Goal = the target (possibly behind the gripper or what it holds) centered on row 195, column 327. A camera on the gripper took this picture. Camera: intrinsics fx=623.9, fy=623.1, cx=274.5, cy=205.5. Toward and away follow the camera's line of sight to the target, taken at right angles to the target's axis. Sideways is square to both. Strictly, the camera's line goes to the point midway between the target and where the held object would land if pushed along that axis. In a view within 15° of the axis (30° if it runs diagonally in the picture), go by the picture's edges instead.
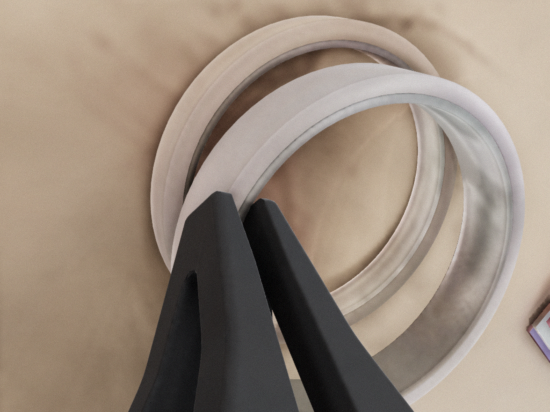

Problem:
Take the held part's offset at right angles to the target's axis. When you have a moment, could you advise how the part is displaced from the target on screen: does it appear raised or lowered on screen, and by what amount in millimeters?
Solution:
Lowered, 8.2 mm

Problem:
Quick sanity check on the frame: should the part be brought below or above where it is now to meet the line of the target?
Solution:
Above

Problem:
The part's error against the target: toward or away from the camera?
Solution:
Away
